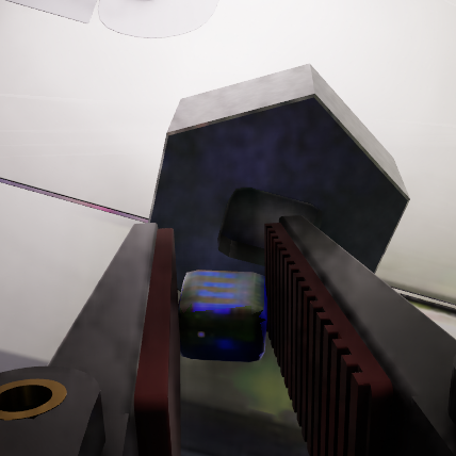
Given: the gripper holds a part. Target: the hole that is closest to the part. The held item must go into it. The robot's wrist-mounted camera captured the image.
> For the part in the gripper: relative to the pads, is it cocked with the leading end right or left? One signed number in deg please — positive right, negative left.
8.0

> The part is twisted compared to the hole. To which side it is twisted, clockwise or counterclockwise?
Counterclockwise

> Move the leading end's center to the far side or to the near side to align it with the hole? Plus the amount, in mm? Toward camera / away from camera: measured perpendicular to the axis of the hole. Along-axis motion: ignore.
Near side, 6.1 mm

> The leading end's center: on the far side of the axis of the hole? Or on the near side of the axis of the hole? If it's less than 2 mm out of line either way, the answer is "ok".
Far side
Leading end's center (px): [225, 296]
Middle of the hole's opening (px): [268, 231]
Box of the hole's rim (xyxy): [213, 182, 327, 275]
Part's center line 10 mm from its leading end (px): [222, 325]
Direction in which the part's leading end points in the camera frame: [0.08, -0.61, 0.79]

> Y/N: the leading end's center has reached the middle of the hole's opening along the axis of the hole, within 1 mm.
No
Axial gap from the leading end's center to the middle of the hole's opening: 18.0 mm
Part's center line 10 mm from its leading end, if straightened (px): [222, 324]
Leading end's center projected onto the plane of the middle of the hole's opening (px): [230, 253]
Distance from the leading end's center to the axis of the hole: 10.2 mm
